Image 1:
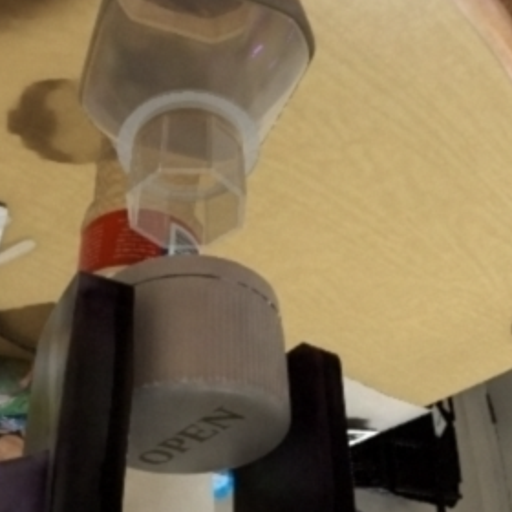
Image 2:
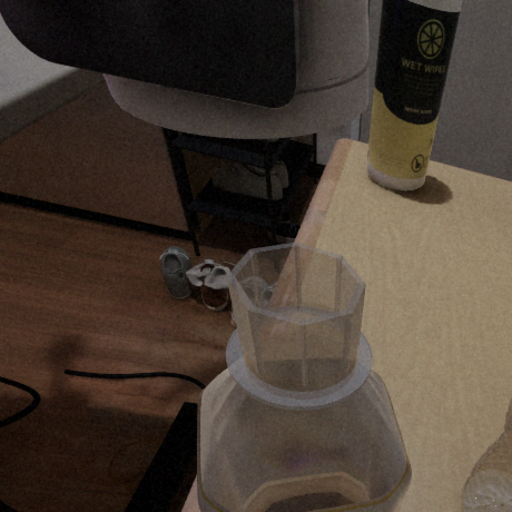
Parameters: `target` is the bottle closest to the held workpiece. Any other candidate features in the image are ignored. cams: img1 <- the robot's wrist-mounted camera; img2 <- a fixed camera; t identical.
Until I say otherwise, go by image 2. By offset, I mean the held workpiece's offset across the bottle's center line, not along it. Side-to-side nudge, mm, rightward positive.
5.4 mm

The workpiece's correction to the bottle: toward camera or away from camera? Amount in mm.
Away from camera, 1.9 mm.

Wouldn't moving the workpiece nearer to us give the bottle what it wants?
No

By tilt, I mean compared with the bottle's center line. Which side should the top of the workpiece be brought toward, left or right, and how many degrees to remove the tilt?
Right, 6°

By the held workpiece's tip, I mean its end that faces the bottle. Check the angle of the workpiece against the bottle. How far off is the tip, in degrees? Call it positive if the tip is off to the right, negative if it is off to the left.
+6°
